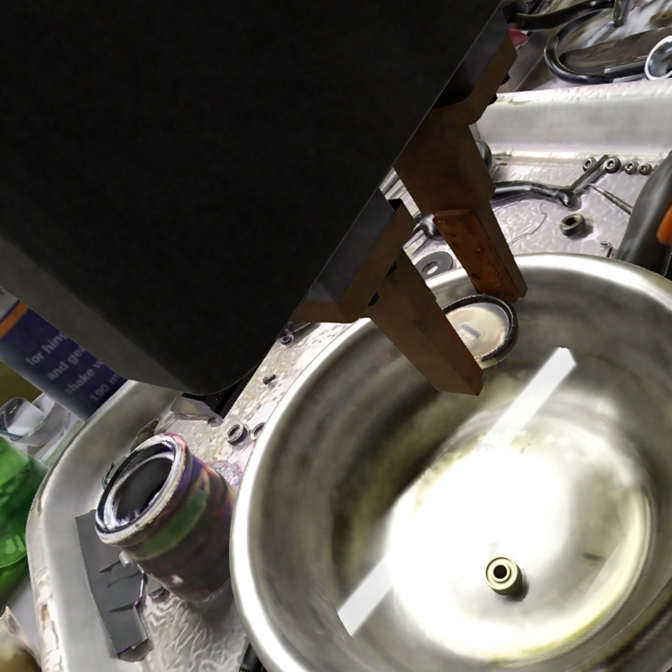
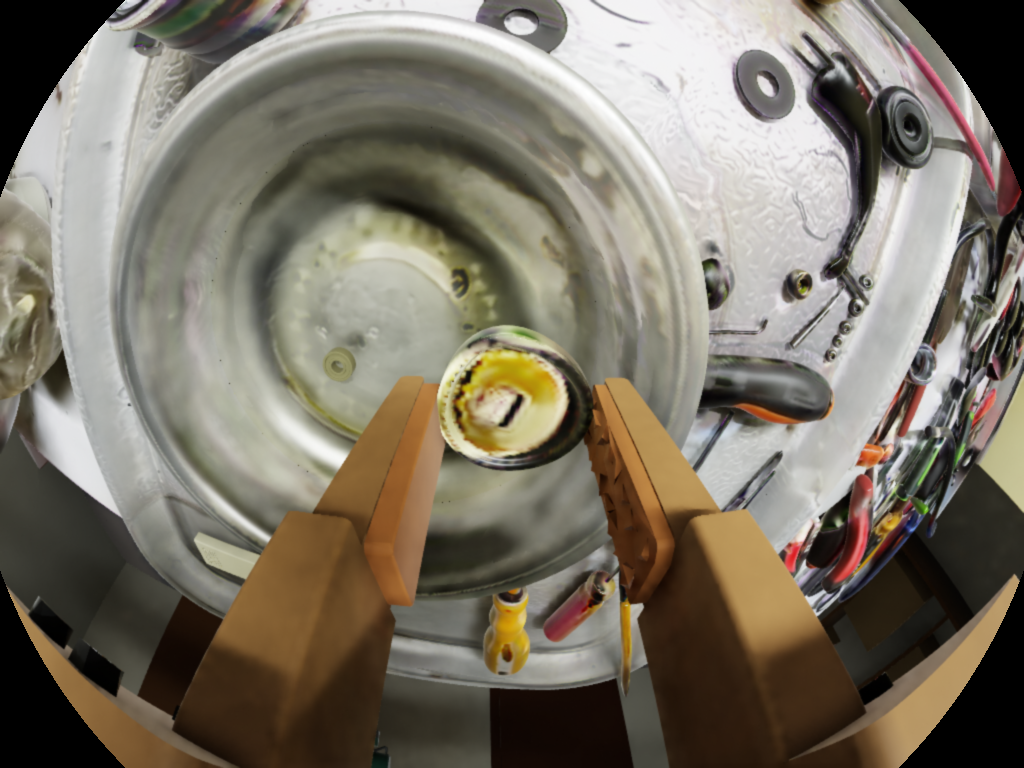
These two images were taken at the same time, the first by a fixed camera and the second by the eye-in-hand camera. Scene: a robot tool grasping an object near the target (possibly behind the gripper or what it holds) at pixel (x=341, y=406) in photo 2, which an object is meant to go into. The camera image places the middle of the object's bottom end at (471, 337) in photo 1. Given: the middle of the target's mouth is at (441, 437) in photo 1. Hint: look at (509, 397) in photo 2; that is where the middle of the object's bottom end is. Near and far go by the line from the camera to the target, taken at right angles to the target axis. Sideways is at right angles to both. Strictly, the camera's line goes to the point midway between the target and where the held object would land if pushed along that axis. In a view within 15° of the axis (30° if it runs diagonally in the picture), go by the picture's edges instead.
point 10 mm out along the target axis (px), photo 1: (424, 416)
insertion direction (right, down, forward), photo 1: [0.53, 0.65, 0.54]
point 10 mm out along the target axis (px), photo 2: (323, 437)
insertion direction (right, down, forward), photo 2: [-0.04, -0.47, 0.88]
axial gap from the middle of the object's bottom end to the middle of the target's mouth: 3.5 mm
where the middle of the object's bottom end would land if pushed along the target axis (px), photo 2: (509, 388)
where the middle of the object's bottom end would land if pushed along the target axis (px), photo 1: (475, 345)
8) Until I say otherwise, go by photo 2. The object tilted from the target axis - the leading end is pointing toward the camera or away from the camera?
toward
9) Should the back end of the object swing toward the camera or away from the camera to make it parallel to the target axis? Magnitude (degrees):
8° toward
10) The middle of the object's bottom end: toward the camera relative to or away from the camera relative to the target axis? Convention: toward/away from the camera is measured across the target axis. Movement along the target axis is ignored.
toward
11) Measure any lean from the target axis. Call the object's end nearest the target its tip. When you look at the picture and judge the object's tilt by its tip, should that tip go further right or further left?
The tip should go further right.
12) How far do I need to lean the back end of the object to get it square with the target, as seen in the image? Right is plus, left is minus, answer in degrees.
-2°
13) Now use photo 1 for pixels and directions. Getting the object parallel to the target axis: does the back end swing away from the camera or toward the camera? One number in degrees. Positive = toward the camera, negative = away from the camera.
-7
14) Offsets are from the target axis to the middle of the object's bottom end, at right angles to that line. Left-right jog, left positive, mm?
22.6 mm
